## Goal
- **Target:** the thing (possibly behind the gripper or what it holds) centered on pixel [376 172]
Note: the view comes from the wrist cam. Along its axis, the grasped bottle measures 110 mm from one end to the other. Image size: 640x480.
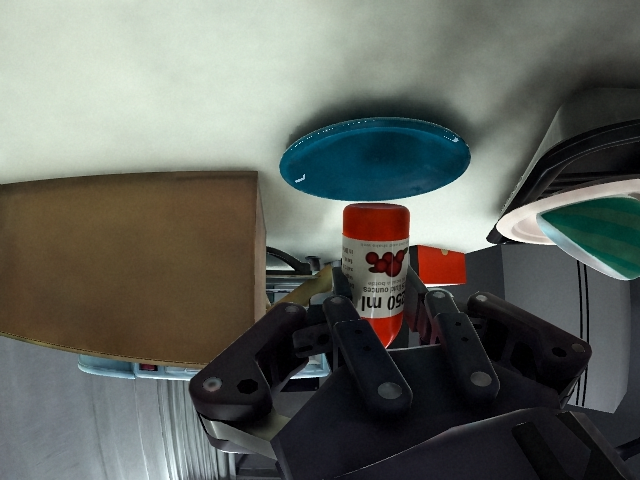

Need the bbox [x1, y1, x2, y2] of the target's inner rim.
[289, 128, 461, 199]
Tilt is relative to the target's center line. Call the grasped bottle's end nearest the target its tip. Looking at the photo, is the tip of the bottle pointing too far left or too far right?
It's pointing too far right.
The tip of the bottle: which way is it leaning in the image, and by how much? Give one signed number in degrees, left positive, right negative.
-5°
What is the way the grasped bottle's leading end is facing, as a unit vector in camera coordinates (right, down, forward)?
[0.00, -0.98, -0.22]
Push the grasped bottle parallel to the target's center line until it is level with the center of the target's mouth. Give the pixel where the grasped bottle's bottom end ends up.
[374, 172]
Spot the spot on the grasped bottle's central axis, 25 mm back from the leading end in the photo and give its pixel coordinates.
[375, 253]
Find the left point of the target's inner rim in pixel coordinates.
[292, 179]
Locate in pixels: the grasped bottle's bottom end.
[376, 205]
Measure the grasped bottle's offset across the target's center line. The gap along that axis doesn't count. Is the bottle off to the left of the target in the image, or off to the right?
It's off to the left.
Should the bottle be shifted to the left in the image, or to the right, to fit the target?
It should be shifted to the right.
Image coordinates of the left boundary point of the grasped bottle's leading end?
[344, 204]
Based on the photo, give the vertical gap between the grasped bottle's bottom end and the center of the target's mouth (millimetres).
17.5
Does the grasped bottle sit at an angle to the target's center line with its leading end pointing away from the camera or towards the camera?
Towards
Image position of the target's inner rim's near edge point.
[372, 128]
